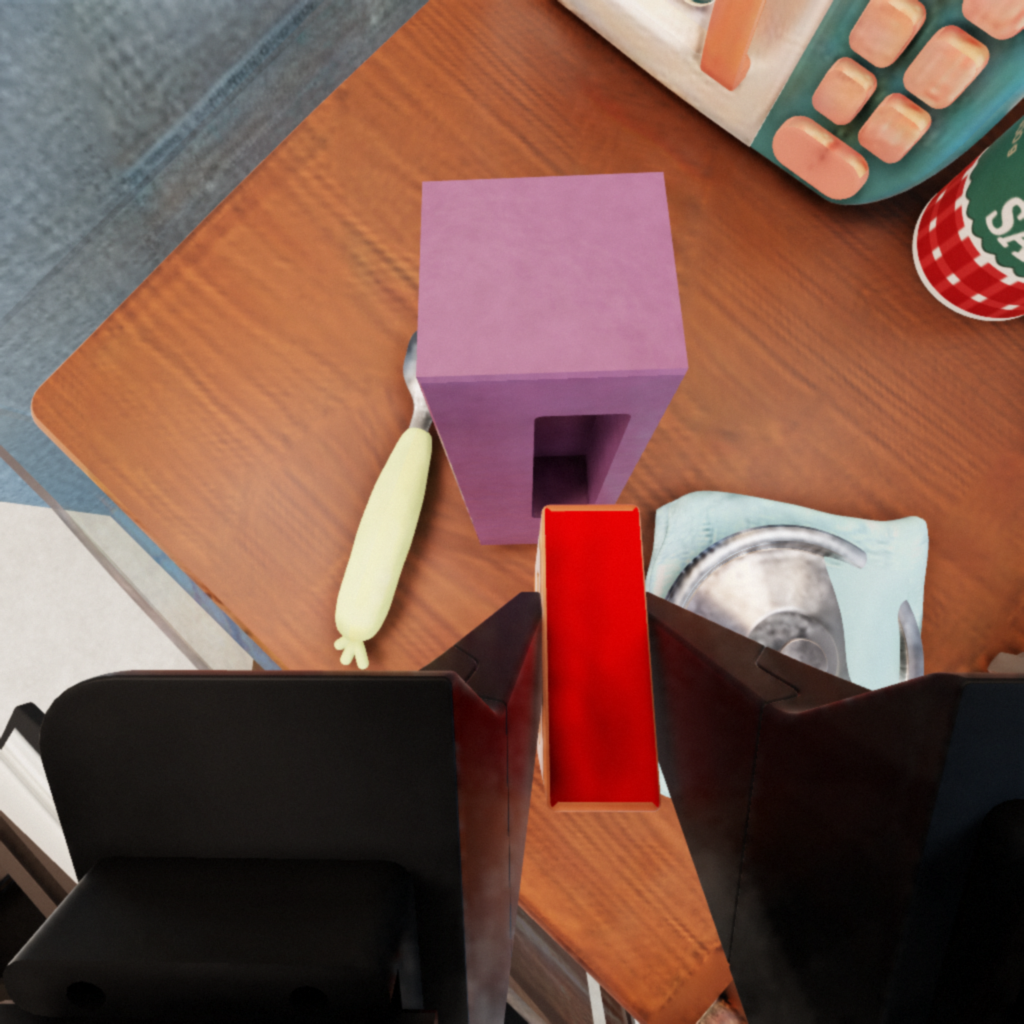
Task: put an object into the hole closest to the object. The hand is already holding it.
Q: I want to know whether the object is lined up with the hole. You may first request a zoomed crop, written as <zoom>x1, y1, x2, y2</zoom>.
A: <zoom>290, 250, 840, 800</zoom>
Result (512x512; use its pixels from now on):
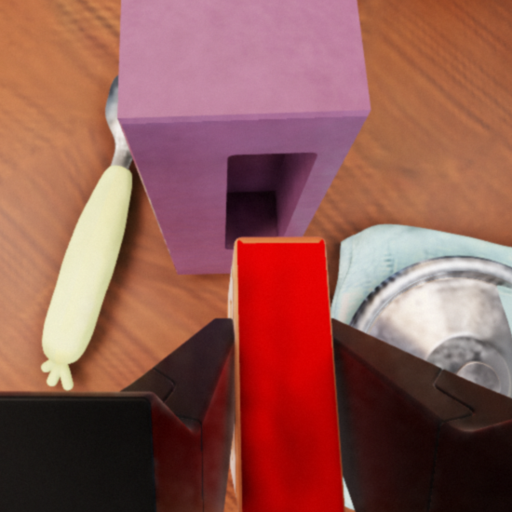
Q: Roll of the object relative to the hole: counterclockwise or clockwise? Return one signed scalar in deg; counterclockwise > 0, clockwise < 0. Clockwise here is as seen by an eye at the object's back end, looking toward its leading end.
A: -1
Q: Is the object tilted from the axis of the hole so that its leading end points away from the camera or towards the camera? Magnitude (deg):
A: 1° away
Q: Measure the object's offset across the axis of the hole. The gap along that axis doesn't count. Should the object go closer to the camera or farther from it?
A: Farther
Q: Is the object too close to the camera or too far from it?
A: Too close
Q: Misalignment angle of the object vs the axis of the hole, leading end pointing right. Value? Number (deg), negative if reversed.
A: 1
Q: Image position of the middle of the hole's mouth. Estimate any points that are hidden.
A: [259, 213]
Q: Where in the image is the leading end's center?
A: [263, 277]
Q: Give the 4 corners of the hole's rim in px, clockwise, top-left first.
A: [227, 155], [318, 152], [278, 248], [224, 249]
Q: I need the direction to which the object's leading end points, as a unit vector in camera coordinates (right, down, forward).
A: [0.00, -0.96, 0.29]
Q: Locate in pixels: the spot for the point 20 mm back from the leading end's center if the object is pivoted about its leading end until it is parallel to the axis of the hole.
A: [267, 356]
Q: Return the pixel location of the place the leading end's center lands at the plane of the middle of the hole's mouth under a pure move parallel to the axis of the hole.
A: [259, 207]
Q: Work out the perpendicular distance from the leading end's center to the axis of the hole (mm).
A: 4.5
